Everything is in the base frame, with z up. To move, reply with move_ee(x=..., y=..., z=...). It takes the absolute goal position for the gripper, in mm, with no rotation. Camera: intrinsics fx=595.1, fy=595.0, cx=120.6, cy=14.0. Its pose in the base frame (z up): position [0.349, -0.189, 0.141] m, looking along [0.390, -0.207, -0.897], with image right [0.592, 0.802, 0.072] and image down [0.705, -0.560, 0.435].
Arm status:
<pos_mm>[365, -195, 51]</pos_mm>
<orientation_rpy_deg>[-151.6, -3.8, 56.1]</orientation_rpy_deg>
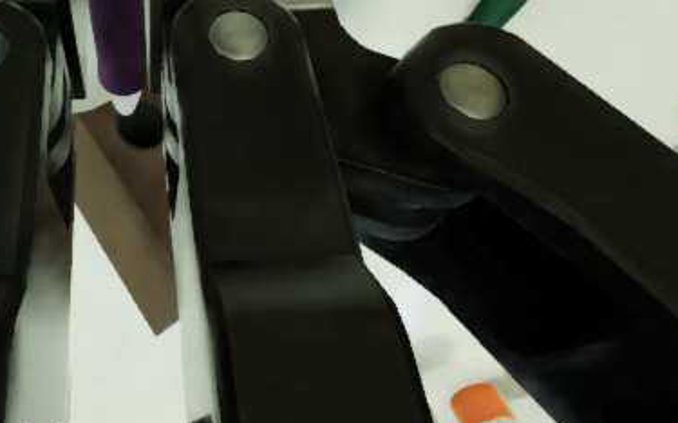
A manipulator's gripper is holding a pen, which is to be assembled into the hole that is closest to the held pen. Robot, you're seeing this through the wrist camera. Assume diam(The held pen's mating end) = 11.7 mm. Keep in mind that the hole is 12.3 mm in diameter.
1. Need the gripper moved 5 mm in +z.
move_ee(x=365, y=-195, z=56)
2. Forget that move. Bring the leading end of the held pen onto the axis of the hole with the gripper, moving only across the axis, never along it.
move_ee(x=369, y=-192, z=54)
